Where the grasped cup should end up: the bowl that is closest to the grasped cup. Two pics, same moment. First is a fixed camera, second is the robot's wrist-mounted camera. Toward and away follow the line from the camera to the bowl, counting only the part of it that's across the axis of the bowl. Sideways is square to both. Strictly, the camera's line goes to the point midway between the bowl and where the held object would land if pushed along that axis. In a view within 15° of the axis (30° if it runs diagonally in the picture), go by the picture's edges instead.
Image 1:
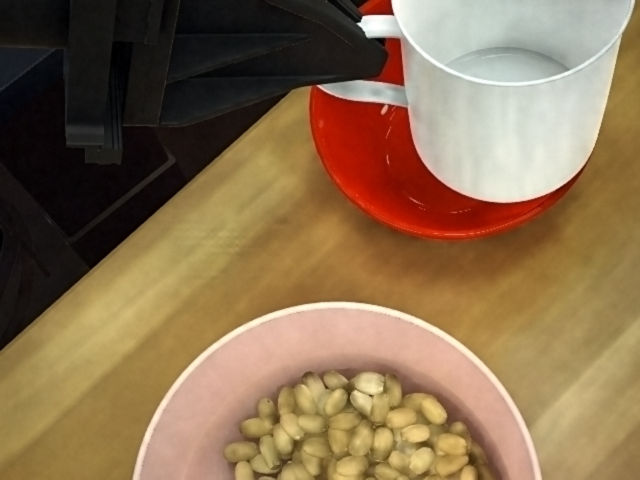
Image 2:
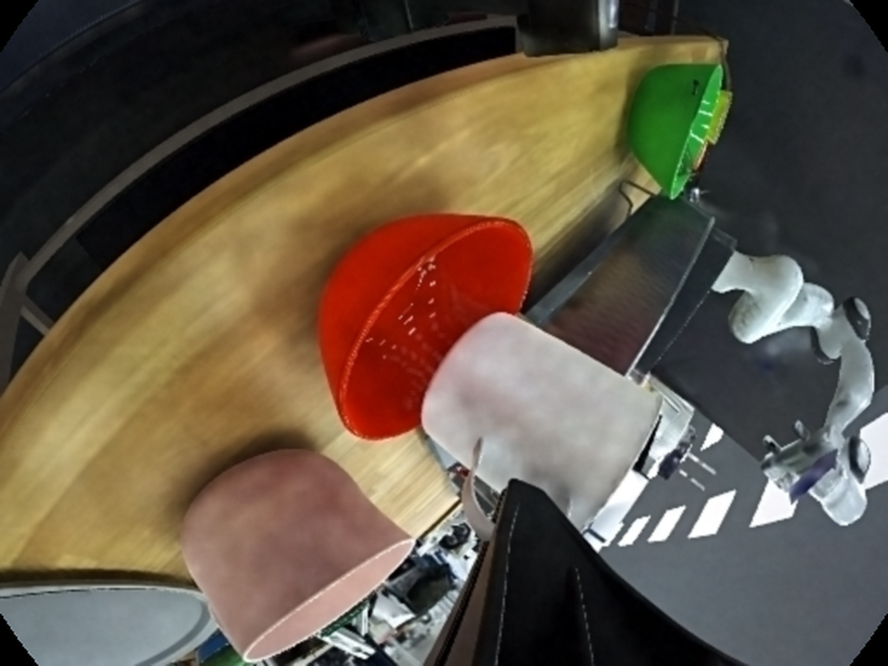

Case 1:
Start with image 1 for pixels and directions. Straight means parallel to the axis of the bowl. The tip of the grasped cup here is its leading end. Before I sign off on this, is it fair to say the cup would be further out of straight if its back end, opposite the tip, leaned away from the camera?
Yes
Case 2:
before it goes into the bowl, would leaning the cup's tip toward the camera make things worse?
yes
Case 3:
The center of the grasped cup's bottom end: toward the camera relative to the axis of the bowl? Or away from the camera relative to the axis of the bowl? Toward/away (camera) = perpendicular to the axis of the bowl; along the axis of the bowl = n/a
Toward
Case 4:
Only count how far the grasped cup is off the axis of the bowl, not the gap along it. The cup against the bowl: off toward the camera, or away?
toward the camera
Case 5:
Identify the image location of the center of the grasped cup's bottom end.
(503, 125)
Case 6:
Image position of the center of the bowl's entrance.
(452, 101)
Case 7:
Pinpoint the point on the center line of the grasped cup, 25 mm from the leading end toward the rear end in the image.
(505, 87)
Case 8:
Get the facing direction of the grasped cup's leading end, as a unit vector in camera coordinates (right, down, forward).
[0.11, 0.44, 0.89]
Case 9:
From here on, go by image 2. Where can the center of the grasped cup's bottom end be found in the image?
(468, 373)
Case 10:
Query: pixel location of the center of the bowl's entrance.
(449, 342)
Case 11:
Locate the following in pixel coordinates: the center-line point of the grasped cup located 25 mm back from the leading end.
(511, 402)
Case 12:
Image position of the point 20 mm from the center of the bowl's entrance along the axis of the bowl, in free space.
(485, 370)
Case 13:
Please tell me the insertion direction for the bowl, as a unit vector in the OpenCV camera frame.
[-0.70, -0.56, 0.44]
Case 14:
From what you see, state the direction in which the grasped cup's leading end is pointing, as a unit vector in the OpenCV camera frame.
[-0.74, -0.47, 0.48]
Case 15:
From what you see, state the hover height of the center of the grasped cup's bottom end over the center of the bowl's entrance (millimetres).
7
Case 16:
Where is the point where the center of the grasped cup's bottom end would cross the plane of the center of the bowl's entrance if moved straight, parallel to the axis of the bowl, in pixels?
(456, 364)
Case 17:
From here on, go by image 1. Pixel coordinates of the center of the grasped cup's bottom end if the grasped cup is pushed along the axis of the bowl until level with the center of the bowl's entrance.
(502, 134)
